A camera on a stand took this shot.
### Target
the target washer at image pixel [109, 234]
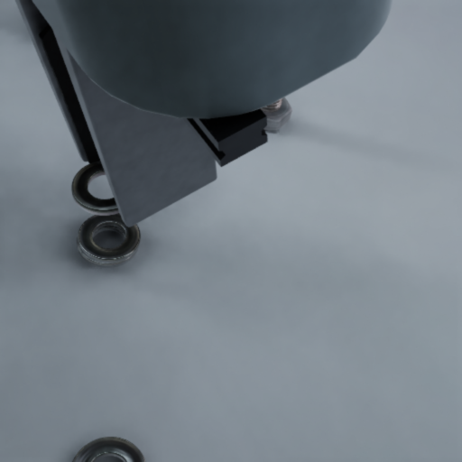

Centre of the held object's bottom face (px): (106, 188)
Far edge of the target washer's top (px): (108, 210)
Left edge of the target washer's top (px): (77, 236)
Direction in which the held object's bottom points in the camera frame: [-0.05, 0.58, 0.81]
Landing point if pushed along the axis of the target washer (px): (108, 236)

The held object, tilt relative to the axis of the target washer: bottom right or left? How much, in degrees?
Right, 3°

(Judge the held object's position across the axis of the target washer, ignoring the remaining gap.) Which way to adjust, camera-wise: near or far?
Far.

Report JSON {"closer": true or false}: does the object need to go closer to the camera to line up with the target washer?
{"closer": false}

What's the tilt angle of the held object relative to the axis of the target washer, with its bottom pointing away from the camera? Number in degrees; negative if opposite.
3

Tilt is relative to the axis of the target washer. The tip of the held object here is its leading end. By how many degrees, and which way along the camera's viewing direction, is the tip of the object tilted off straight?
3° away from the camera
